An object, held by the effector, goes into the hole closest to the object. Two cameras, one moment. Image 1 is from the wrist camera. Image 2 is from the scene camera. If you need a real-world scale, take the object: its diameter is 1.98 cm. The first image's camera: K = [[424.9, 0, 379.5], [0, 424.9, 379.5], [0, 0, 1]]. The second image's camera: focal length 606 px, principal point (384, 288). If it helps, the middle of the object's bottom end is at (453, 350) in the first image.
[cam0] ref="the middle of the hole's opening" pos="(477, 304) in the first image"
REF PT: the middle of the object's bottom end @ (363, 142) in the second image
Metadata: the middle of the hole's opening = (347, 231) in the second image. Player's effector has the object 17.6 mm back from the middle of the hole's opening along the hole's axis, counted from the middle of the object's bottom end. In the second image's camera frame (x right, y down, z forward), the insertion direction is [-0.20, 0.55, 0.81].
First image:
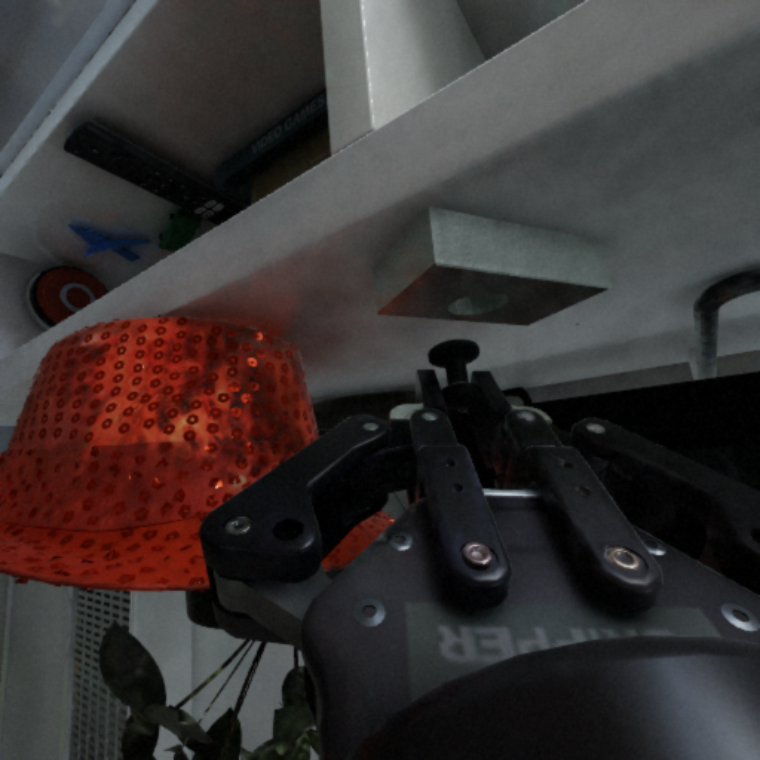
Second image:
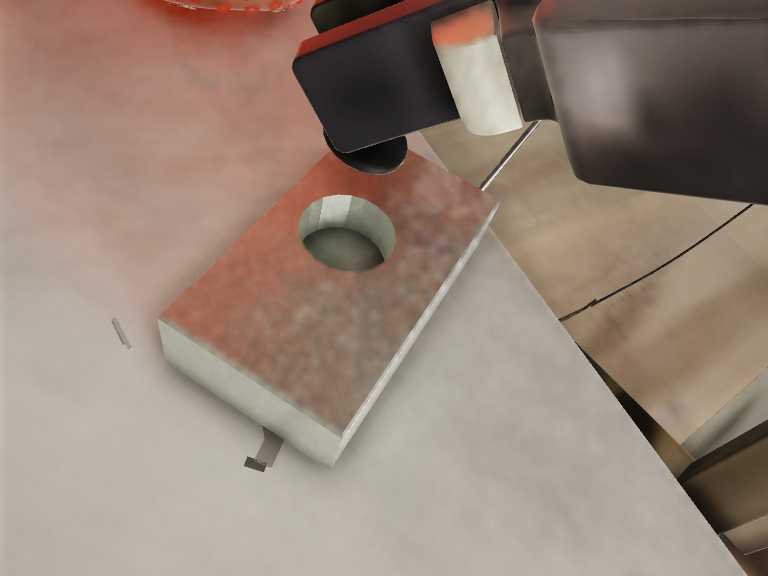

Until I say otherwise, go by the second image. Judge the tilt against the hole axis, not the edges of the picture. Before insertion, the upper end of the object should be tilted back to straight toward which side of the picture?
Left
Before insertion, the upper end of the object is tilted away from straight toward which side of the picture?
Right
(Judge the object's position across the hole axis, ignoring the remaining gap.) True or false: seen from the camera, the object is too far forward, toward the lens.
False
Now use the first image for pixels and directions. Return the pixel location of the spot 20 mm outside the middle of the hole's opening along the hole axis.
(484, 353)
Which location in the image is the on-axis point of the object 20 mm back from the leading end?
(460, 398)
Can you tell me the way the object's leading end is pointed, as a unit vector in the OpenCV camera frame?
[-0.08, -0.92, 0.39]
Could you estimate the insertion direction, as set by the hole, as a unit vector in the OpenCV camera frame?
[-0.08, -0.98, 0.19]
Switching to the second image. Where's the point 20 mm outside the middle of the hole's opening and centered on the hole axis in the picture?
(361, 172)
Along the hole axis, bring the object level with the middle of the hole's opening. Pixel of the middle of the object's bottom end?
(351, 195)
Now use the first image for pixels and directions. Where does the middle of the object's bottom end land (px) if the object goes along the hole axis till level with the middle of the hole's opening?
(447, 307)
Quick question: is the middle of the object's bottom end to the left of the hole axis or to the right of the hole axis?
Left
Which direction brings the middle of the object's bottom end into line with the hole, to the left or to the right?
Right
